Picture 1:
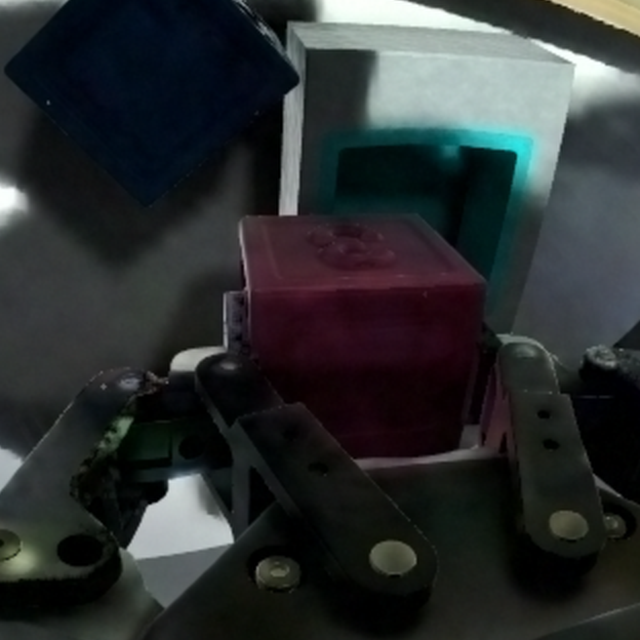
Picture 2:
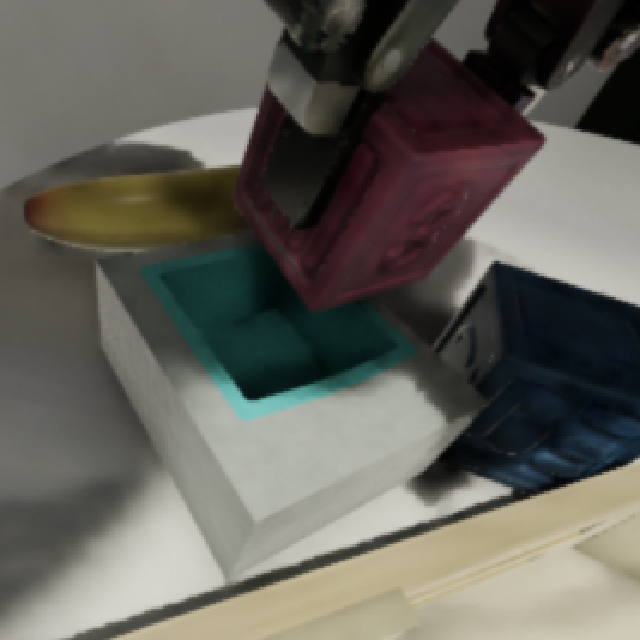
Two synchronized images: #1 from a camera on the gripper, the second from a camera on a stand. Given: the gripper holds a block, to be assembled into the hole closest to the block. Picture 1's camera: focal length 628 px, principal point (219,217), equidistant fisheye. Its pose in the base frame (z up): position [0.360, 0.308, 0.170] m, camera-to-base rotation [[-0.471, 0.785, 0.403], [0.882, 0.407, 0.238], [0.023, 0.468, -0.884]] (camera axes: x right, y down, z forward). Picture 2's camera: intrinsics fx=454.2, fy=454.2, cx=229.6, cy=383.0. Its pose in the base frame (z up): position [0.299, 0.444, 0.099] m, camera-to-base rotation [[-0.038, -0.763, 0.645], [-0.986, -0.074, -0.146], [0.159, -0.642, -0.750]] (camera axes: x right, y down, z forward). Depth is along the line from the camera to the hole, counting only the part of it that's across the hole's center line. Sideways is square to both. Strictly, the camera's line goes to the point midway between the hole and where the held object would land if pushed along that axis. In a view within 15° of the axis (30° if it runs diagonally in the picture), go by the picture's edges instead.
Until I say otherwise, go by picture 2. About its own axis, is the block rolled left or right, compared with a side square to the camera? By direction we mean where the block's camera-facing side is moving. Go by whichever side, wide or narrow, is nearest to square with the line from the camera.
Left
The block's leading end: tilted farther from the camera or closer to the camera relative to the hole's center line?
Farther
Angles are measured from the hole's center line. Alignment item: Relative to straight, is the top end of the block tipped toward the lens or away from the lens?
The top end is tipped 7° toward the lens.
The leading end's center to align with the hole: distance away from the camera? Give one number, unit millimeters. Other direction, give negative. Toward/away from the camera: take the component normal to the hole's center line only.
-32.8
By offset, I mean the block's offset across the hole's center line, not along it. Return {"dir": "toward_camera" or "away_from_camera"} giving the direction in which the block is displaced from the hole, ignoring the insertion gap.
{"dir": "away_from_camera"}
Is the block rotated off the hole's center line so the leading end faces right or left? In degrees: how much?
8° left
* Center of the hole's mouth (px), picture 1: (420,233)
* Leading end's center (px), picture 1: (327,297)
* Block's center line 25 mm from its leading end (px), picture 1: (343,336)
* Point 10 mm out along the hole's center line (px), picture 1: (430,249)
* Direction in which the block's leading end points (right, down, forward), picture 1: [-0.01, -0.29, 0.96]
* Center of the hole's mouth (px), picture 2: (277,310)
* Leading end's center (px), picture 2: (327,241)
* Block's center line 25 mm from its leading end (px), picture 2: (363,178)
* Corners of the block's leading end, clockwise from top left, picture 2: (228,199), (341,183), (424,282), (310,316)
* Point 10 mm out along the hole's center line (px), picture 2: (285,285)
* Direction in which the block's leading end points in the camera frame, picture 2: [-0.26, 0.50, 0.83]
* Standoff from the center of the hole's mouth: 9.7 mm
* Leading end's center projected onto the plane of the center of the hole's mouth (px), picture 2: (319,264)
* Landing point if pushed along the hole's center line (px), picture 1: (322,279)
